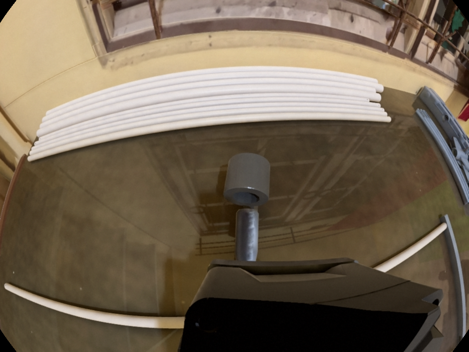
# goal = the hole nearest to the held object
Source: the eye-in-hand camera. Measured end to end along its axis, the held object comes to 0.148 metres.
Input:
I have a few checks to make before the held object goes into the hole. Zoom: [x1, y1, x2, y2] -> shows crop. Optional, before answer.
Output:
[190, 180, 300, 290]
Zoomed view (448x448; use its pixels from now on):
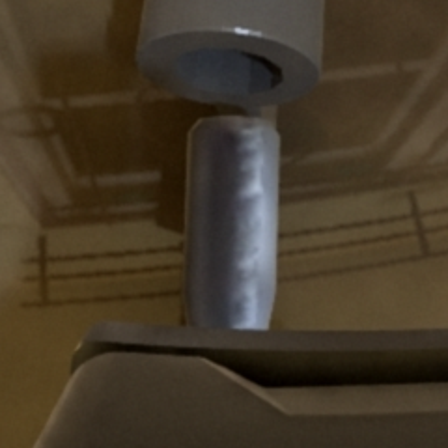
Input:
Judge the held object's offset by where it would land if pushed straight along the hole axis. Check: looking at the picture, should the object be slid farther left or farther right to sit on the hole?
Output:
Farther left
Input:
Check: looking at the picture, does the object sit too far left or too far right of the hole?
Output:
Too far right
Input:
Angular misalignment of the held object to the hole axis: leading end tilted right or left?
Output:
Left
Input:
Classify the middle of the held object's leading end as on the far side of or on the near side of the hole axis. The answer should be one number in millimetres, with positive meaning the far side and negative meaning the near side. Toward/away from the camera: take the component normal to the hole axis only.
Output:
2
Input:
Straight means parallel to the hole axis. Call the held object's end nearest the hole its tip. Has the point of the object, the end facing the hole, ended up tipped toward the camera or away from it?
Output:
Toward the camera
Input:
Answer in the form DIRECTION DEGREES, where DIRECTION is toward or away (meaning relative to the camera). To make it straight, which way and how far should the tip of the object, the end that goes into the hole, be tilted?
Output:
away 13
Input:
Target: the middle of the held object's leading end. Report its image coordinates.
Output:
(234, 120)
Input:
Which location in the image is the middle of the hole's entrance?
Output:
(227, 72)
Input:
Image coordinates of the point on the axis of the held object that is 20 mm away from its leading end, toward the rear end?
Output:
(231, 228)
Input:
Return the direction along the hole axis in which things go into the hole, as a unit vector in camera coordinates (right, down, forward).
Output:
[0.12, -0.86, 0.50]
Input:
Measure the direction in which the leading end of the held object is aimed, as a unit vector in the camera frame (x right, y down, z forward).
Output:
[0.03, -0.95, 0.30]
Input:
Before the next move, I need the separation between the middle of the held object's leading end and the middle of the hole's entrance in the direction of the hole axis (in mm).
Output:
9
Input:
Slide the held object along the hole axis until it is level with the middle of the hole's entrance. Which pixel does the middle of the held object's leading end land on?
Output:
(238, 77)
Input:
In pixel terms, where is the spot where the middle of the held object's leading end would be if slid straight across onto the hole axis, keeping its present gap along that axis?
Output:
(222, 115)
